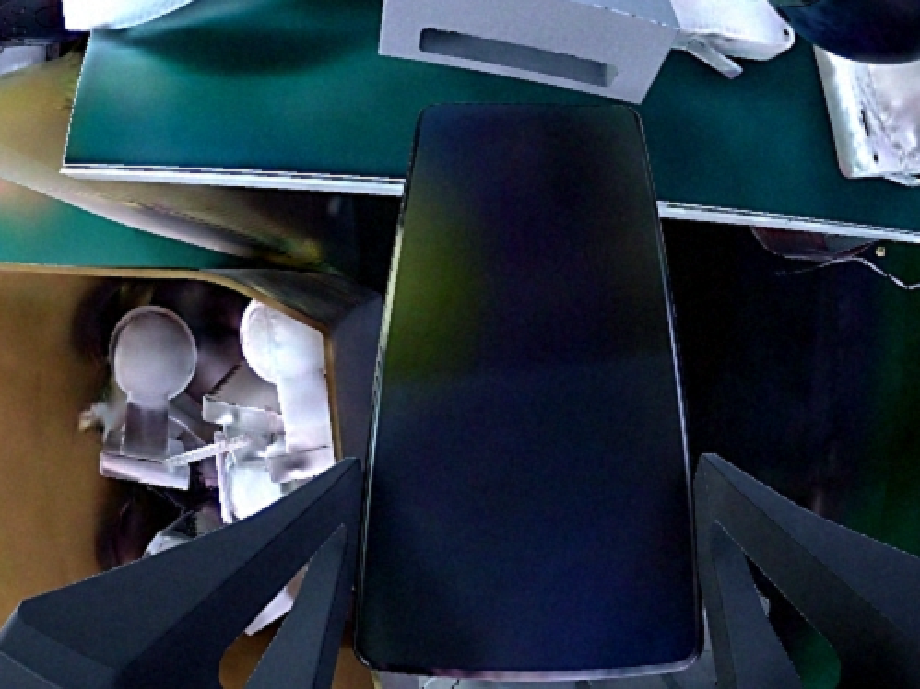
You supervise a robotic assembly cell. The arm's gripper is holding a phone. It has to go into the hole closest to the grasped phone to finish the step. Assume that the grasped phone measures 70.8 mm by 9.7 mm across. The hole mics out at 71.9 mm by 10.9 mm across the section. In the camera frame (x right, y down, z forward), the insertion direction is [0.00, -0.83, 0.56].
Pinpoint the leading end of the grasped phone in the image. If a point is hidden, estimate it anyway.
(529, 111)
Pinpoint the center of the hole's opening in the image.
(519, 56)
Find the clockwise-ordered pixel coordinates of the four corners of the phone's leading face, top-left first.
(425, 101), (632, 103), (628, 124), (428, 121)
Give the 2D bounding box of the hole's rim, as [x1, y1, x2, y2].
[417, 26, 619, 88]
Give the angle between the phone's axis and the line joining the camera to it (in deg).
42
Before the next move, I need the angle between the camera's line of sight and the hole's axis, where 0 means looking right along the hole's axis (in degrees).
36
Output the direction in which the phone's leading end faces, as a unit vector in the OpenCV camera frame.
[0.01, -0.83, 0.56]
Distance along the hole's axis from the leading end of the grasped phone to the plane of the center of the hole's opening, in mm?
26.7 mm
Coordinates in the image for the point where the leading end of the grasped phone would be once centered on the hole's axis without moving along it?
(519, 105)
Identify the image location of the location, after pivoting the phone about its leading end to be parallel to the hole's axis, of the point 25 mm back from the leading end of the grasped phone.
(529, 168)
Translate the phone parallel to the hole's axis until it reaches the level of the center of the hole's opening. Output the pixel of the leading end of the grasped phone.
(528, 62)
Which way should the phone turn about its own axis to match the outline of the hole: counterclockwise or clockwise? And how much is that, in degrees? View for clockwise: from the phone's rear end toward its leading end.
14° clockwise
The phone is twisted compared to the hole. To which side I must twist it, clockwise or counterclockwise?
Clockwise
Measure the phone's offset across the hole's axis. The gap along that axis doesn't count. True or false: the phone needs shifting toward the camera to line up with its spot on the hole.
True
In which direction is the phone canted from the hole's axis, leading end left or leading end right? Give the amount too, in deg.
0°
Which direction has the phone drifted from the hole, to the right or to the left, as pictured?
It has drifted to the right.
